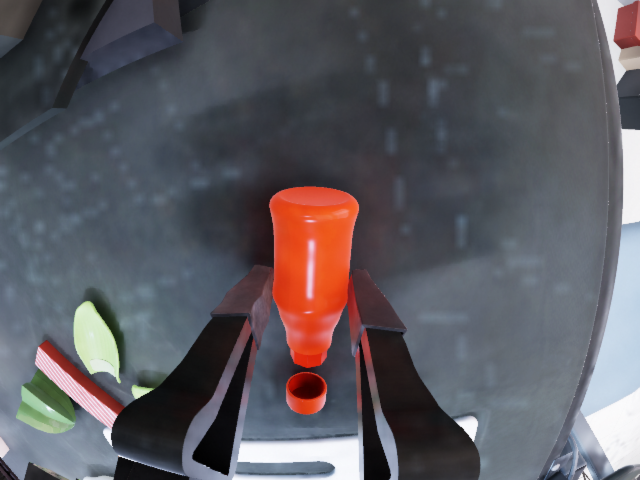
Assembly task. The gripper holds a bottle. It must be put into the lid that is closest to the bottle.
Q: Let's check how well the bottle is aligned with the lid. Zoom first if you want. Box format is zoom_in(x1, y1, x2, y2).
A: zoom_in(200, 240, 420, 460)
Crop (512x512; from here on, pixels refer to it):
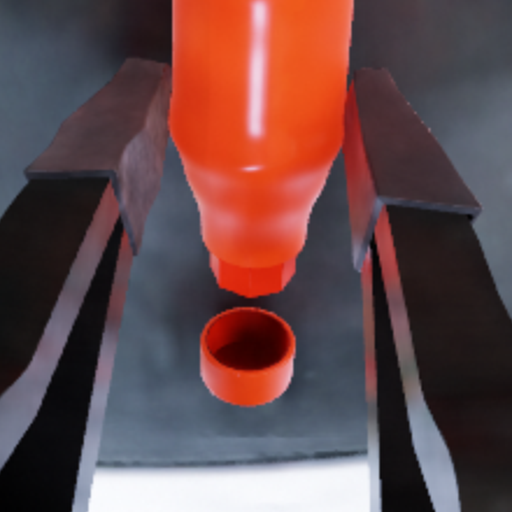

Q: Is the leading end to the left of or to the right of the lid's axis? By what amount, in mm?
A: 0.3 mm right

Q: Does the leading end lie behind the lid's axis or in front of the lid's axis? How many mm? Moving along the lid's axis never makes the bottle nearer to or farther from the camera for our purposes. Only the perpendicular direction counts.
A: 4.9 mm in front

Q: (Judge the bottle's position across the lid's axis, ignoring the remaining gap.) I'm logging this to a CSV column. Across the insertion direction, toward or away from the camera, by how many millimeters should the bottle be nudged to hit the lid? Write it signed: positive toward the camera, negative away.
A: -4.9

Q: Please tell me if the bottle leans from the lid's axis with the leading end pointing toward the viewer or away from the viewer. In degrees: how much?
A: 0.2° away

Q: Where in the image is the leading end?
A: (252, 268)

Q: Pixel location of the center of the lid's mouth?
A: (247, 339)

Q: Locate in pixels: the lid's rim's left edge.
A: (207, 337)

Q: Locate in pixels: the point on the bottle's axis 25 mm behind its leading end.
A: (256, 162)

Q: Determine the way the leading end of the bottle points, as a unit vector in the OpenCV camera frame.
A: [-0.05, 0.92, 0.39]

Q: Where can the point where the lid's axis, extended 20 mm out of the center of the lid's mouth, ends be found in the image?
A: (250, 274)

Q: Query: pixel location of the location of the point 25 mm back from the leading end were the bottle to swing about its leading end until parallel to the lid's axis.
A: (257, 162)

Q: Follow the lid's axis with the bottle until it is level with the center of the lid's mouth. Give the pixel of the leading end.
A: (248, 356)
